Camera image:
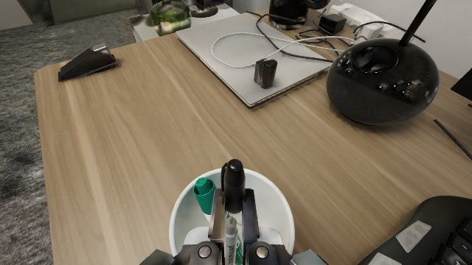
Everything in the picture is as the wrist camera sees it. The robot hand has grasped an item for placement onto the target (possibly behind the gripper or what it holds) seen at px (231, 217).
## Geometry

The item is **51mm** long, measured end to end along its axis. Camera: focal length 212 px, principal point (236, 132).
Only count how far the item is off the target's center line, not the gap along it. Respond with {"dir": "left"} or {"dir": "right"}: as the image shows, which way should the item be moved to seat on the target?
{"dir": "left"}
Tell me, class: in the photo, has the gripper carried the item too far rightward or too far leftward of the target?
It has carried it too far rightward.
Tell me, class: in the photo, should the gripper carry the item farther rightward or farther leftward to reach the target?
It should carry it farther leftward.
